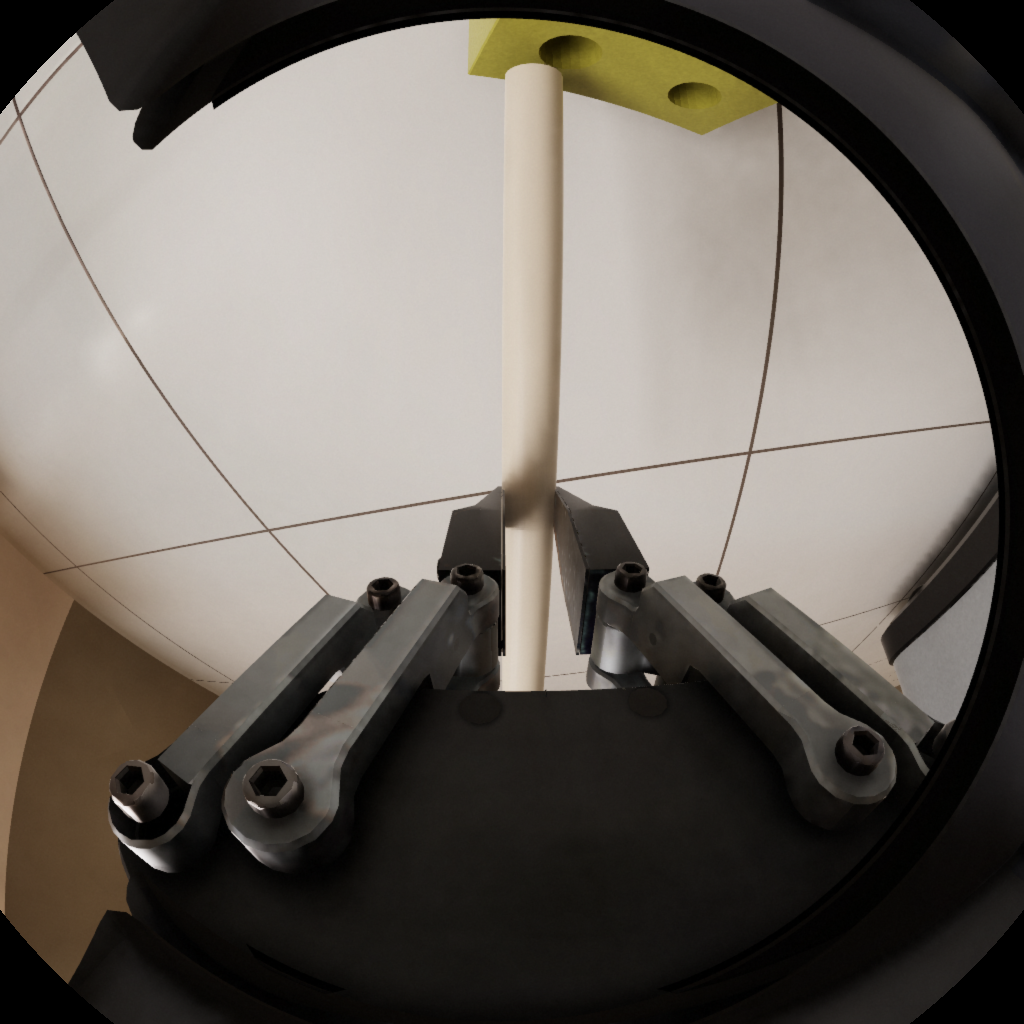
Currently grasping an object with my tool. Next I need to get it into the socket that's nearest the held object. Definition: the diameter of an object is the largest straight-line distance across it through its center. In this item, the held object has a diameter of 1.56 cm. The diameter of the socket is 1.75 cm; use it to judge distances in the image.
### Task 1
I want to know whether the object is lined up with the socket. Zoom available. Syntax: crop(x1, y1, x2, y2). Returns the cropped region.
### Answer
crop(400, 0, 660, 260)
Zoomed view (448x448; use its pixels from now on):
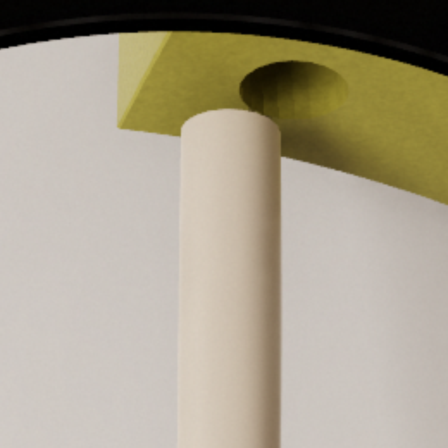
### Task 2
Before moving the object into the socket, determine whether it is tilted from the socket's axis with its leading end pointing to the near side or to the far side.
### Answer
near side
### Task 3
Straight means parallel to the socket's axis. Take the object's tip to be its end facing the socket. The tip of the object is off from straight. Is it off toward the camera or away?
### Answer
toward
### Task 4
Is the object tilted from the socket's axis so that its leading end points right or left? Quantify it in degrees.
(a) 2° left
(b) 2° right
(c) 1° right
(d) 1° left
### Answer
b
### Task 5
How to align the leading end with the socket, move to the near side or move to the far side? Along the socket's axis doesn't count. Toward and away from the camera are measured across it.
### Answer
near side
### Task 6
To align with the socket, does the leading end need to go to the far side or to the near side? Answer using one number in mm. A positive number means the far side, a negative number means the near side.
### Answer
-1.4
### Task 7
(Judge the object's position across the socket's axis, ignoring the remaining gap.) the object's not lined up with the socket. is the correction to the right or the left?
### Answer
to the right
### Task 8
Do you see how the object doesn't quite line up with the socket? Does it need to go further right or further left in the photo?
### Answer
It needs to go further right.
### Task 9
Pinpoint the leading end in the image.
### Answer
[230, 132]
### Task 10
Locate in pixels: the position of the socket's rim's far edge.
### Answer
[293, 119]
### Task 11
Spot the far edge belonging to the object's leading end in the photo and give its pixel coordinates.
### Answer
[233, 154]
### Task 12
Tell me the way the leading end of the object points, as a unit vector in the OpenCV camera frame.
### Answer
[0.01, -0.92, -0.40]
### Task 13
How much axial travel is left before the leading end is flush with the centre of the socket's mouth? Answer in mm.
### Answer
8.6 mm
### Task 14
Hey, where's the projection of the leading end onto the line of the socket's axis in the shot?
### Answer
[296, 127]
